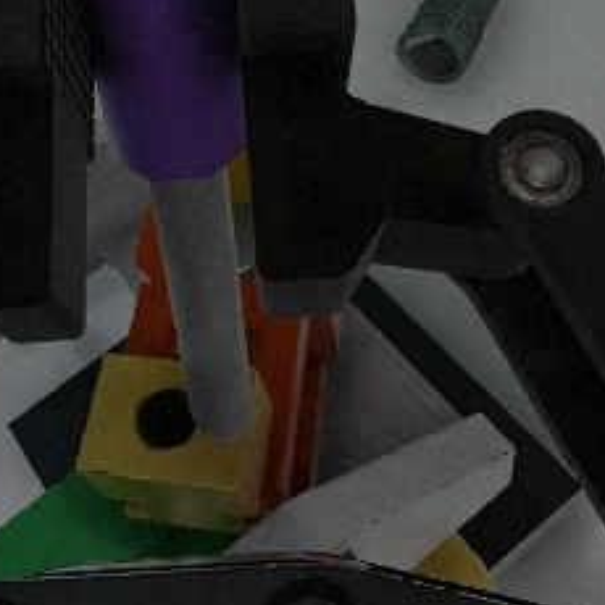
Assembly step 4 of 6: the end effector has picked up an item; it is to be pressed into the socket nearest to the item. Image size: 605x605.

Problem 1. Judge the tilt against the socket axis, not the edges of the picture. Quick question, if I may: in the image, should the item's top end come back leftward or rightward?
It should come back 7° leftward.
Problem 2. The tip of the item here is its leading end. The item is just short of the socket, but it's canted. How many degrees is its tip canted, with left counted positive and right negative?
+7°
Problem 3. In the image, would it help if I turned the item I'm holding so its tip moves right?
Yes
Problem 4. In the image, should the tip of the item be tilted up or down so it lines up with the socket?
up
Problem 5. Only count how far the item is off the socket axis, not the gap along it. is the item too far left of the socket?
no
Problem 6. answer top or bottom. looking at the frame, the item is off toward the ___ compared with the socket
bottom
